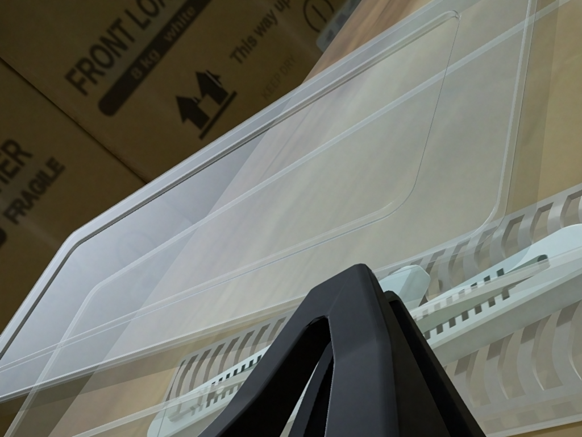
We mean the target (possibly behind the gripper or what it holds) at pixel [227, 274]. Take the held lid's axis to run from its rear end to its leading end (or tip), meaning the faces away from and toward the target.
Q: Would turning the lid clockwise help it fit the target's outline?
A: No.
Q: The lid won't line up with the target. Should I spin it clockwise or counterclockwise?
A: Spin it 6° counterclockwise.
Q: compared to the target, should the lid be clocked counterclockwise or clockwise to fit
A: counterclockwise
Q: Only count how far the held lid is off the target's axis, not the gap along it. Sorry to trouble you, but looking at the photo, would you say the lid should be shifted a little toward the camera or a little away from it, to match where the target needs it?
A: toward
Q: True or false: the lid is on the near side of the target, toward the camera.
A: False
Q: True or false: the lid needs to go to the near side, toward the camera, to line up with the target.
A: True
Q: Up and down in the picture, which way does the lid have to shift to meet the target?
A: Up
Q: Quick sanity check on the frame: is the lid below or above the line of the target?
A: Below
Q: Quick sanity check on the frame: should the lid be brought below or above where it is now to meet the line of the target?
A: Above
